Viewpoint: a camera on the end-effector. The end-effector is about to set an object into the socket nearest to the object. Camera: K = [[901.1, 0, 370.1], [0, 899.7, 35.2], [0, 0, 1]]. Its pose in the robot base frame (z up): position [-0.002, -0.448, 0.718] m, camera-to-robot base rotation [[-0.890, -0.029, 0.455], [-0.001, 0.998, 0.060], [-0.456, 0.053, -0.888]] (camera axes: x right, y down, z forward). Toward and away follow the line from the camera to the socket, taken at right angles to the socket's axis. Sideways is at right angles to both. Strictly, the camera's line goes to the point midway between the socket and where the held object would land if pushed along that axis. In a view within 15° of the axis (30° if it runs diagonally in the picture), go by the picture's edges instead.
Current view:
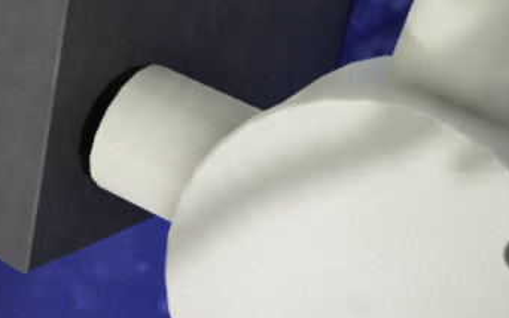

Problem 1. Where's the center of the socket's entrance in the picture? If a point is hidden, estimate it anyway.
[129, 125]
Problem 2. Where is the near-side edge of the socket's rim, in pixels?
[91, 106]
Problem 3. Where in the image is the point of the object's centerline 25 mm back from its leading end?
[246, 179]
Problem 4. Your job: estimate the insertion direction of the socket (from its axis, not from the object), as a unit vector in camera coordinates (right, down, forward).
[-0.85, -0.32, 0.42]
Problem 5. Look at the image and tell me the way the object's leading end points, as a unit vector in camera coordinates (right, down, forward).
[-0.90, -0.39, 0.19]
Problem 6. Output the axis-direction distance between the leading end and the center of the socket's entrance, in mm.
4.8 mm
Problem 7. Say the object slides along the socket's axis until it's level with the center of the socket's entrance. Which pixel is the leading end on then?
[110, 114]
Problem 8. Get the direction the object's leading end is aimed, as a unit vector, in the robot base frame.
[0.90, -0.37, 0.22]
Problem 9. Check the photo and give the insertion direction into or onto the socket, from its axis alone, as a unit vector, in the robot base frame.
[0.96, -0.30, 0.00]
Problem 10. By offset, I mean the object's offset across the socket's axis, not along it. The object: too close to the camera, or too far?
Too close
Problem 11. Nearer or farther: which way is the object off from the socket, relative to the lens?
Nearer
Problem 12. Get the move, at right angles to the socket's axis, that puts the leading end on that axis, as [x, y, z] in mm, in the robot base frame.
[0.9, 3.0, -6.1]
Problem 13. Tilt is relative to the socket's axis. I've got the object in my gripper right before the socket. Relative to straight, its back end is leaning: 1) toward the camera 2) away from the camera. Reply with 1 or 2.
2
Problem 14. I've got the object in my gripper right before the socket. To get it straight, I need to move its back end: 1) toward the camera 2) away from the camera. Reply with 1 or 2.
1
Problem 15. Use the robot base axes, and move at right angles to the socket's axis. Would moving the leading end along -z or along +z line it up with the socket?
-z
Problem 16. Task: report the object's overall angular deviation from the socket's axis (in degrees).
14.0 degrees
